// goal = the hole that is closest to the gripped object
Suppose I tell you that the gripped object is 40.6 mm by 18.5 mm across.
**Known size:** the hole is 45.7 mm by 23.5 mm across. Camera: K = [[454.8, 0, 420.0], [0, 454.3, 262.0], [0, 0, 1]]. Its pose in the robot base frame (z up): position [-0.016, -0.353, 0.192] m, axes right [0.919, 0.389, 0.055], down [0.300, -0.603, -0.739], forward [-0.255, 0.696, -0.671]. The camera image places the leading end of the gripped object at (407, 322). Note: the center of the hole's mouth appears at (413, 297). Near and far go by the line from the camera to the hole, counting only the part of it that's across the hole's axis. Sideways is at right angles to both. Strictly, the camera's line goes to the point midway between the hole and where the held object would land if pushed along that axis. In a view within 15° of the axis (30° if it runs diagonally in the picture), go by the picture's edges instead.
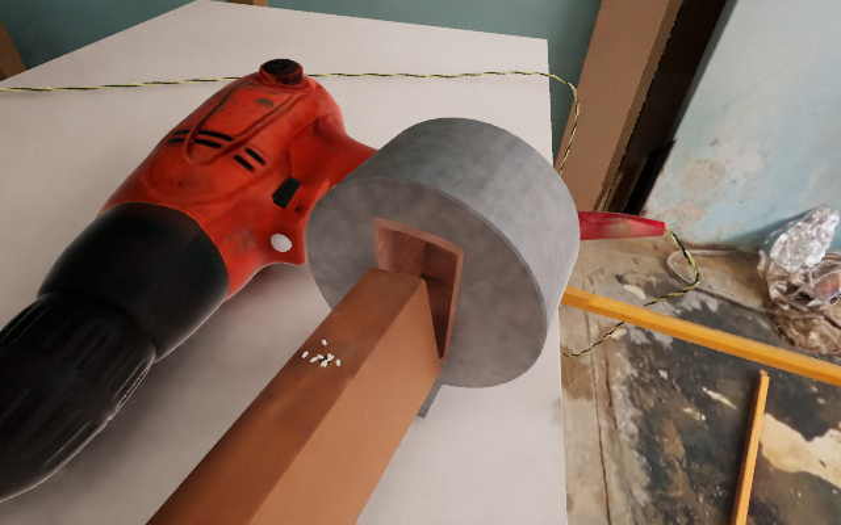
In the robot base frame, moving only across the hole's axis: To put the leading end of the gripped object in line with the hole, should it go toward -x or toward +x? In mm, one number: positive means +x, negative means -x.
0.7

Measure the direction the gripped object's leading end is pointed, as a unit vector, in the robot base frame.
[0.07, 1.00, 0.02]

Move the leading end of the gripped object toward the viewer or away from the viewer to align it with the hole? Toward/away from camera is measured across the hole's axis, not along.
Toward

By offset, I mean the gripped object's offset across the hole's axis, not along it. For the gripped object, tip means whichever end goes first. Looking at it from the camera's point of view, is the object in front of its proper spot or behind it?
behind

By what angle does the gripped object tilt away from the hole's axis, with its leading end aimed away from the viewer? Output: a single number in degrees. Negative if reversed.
-1

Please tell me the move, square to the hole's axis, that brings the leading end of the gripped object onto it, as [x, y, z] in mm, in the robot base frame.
[0.7, 0.0, 9.7]

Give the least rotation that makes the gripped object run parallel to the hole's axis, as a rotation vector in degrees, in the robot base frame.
[-1, 0, 0]

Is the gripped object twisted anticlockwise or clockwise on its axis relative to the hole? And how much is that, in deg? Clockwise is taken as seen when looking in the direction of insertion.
Anticlockwise, 12 deg

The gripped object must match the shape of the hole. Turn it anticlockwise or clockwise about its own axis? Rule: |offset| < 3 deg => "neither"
Clockwise

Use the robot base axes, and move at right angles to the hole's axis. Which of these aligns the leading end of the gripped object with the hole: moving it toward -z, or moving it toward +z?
+z

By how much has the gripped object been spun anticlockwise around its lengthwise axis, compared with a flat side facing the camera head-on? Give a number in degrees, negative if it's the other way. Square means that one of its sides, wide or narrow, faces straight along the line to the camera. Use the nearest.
32

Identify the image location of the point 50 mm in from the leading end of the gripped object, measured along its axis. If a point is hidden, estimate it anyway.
(306, 468)

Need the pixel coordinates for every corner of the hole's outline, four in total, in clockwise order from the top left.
(378, 223), (458, 252), (443, 359), (379, 331)

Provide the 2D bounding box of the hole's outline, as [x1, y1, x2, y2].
[378, 223, 458, 359]

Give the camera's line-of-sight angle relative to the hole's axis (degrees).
51 deg

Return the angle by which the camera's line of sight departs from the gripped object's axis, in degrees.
55 deg

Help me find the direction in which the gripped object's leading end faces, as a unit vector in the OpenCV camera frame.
[0.45, -0.59, 0.67]

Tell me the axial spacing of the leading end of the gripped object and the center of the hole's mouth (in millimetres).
2.0 mm

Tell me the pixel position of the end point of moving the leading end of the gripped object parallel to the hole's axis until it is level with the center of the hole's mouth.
(410, 318)
